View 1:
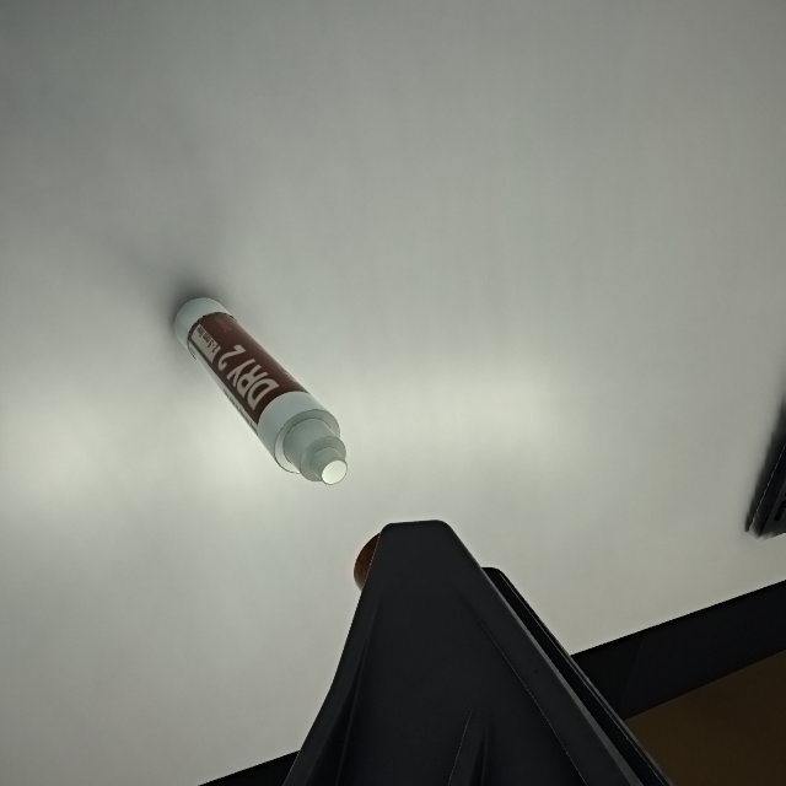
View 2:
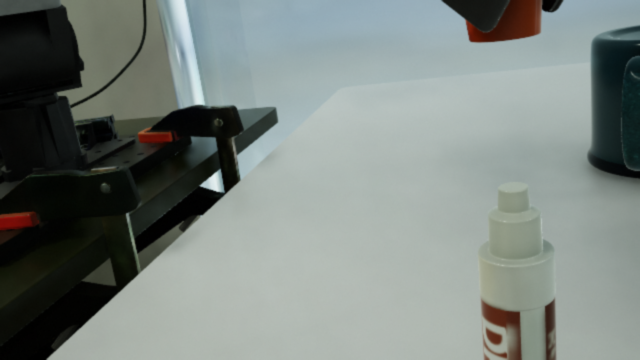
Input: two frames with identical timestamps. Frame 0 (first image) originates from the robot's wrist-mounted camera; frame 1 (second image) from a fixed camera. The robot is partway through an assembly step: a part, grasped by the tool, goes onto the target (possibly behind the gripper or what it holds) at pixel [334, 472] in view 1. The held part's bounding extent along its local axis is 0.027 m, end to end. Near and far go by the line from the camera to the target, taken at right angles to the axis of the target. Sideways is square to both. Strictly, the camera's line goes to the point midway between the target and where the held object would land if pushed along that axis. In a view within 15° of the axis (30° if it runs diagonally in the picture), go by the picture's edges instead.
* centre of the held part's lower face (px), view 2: (504, 37)
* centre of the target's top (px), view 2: (512, 186)
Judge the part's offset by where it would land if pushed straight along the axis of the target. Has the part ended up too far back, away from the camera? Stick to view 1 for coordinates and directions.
No
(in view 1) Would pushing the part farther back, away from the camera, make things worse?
No
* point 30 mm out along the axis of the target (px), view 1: (404, 548)
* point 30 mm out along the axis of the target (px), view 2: (505, 51)
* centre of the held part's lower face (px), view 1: (388, 560)
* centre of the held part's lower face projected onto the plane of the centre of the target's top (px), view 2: (512, 179)
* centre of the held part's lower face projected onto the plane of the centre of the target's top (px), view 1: (314, 474)
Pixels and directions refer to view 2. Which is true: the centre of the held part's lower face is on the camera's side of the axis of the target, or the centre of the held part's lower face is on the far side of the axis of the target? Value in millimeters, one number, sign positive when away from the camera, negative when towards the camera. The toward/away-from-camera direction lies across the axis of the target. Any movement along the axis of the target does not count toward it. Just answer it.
5
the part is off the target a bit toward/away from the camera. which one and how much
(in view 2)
away, 5 mm
